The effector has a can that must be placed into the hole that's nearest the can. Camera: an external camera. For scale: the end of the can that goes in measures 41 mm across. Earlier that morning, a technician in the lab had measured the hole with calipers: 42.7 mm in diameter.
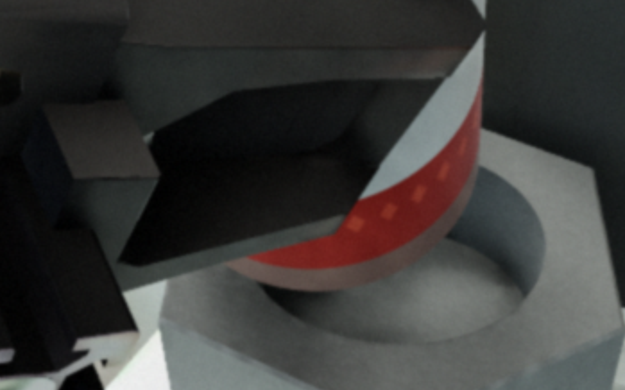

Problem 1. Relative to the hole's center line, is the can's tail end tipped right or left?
Left
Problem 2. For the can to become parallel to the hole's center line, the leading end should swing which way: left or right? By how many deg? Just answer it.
4° left
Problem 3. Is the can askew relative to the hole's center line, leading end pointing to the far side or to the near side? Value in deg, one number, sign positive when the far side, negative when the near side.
+22
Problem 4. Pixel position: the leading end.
(324, 151)
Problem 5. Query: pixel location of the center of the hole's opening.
(396, 235)
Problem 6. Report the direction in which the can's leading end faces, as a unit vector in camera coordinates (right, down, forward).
[-0.01, 0.37, 0.93]
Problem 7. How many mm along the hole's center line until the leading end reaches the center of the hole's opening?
14 mm
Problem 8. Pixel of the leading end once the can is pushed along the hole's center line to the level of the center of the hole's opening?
(326, 232)
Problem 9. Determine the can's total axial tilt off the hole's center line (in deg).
23
